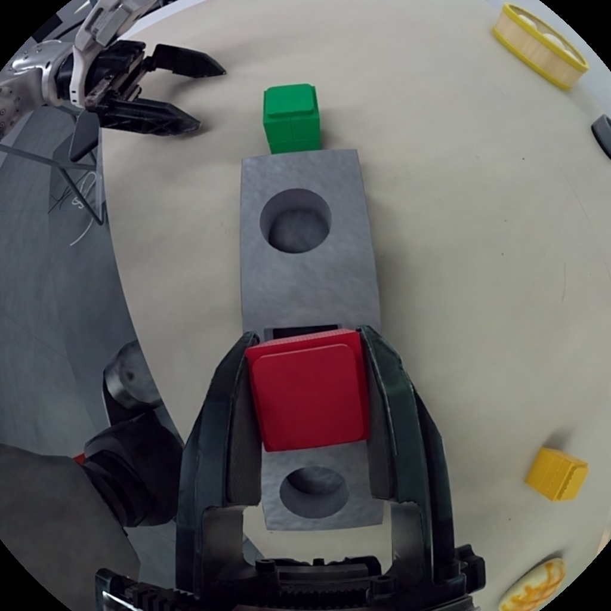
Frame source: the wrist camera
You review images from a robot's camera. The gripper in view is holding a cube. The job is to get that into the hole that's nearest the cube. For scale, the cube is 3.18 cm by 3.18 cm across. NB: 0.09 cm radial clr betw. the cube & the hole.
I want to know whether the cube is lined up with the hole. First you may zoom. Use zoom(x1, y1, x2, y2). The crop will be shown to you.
zoom(230, 280, 390, 440)
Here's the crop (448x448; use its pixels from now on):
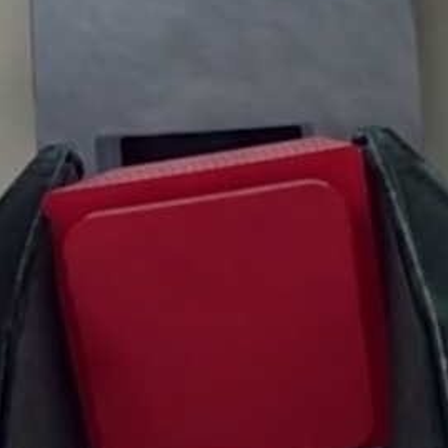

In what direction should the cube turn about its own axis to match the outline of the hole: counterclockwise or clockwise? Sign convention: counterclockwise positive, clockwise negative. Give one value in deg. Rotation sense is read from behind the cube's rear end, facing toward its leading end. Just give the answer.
-5

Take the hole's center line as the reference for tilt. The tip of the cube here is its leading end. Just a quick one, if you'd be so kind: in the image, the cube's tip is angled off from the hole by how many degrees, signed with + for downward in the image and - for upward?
-2°

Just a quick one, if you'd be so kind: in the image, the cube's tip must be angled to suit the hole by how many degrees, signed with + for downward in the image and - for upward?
+2°

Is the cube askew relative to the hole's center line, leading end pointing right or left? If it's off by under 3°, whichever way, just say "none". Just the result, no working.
none

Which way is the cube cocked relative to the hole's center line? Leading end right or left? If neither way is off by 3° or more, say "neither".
neither

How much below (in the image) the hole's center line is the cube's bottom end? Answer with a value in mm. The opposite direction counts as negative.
2.7

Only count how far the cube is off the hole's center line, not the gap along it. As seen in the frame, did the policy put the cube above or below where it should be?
Below

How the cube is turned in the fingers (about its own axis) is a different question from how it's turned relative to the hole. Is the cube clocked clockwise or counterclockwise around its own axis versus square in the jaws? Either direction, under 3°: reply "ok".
Counterclockwise

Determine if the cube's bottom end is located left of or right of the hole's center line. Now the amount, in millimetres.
3.7 mm right

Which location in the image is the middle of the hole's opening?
(210, 238)

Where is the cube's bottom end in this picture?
(234, 258)

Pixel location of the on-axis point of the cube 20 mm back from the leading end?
(229, 288)

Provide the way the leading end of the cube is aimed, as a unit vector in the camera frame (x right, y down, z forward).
[0.06, 0.07, 1.00]

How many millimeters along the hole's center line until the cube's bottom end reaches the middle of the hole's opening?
Can't tell exactly from nearly end-on: probably 0 to 12 mm. A look from the side would settle it.

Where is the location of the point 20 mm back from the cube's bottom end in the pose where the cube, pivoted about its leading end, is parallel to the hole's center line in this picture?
(231, 283)

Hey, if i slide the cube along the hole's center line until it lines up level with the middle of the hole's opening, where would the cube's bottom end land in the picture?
(234, 255)
